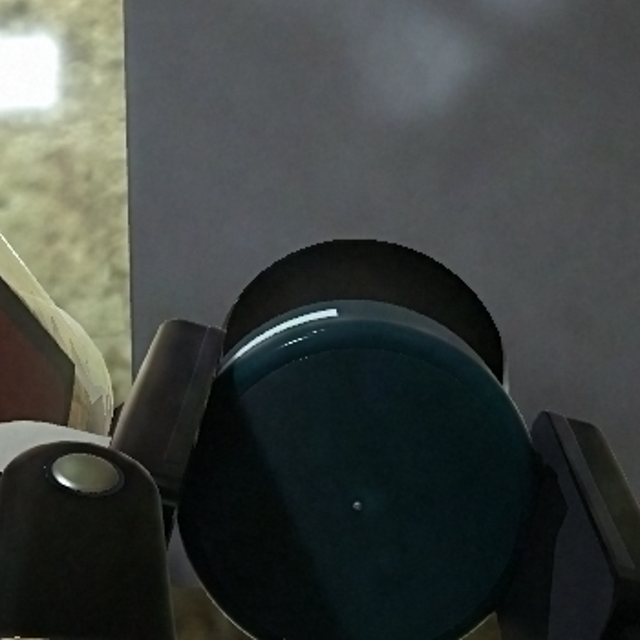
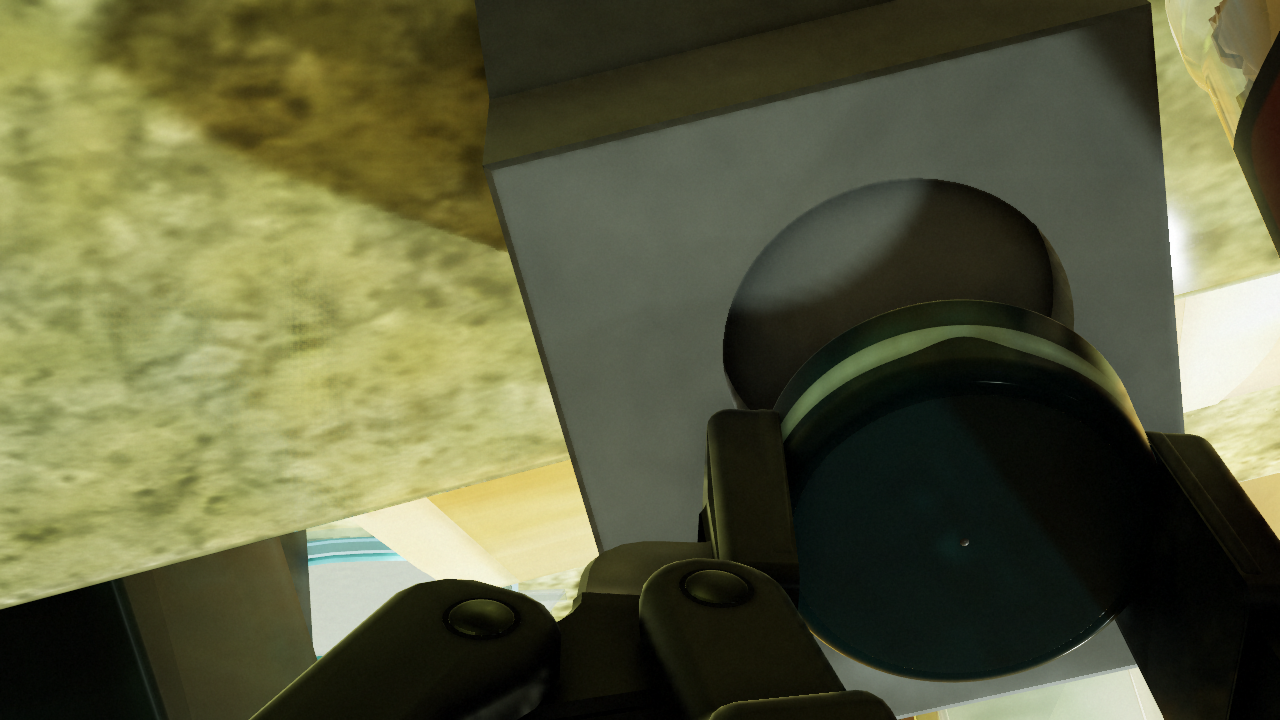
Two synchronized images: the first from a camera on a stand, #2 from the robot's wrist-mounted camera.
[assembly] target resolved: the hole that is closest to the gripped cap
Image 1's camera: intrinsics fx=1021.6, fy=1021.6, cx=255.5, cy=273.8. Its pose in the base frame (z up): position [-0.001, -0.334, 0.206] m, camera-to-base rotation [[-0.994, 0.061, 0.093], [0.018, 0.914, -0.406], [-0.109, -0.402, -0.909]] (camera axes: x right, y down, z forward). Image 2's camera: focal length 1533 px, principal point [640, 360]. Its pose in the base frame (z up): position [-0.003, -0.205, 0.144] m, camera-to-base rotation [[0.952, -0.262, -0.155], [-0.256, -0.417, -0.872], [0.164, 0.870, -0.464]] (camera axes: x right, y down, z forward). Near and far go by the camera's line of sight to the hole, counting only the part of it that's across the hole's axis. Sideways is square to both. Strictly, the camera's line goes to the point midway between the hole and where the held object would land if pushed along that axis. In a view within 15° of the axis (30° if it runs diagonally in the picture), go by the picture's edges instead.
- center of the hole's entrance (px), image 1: [357, 384]
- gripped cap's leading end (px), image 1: [350, 460]
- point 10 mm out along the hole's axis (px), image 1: [353, 406]
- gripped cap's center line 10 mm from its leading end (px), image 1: [355, 490]
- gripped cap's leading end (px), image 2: [946, 460]
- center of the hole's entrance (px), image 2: [898, 344]
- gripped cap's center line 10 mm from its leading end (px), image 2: [958, 515]
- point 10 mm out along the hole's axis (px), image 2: [915, 382]
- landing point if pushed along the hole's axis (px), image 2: [893, 341]
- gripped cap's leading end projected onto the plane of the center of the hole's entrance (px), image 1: [361, 389]

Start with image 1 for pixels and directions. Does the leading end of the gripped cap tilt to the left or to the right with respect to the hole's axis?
left

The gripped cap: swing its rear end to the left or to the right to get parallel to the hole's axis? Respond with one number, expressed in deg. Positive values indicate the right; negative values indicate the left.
-6

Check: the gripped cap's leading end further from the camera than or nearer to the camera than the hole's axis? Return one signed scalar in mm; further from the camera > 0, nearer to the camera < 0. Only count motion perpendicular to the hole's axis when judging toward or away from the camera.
0.5

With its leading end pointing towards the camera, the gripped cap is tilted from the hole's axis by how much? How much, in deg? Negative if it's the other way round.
-3

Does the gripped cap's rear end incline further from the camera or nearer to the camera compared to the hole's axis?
nearer

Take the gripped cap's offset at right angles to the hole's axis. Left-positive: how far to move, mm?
0.7 mm

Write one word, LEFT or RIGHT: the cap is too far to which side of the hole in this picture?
RIGHT
